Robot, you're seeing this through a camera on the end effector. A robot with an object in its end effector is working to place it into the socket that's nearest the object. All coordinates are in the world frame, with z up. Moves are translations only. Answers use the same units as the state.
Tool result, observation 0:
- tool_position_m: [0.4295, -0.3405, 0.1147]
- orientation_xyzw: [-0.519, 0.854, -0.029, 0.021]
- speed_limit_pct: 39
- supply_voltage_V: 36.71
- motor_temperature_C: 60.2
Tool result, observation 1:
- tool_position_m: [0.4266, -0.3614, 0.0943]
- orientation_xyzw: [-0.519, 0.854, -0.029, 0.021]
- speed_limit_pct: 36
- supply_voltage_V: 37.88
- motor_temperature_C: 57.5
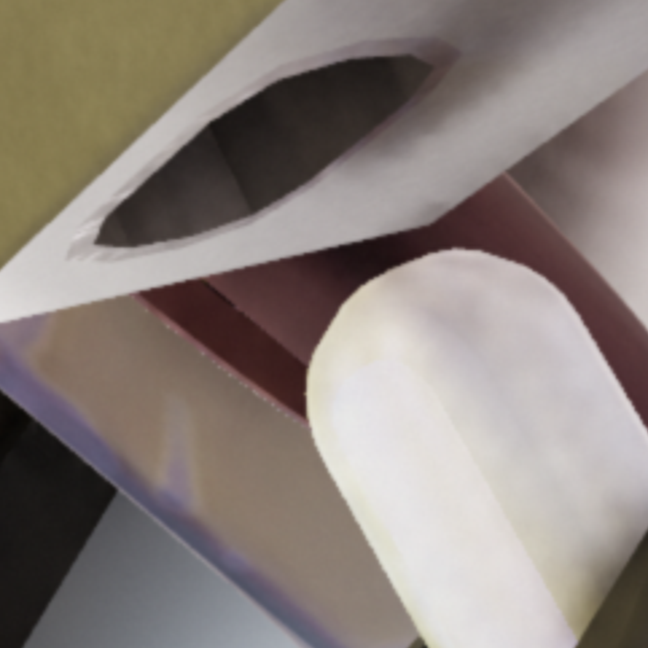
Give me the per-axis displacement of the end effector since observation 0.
[-0.0029, -0.0209, -0.0204]

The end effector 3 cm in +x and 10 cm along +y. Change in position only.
[0.0300, 0.1000, 0.0000]
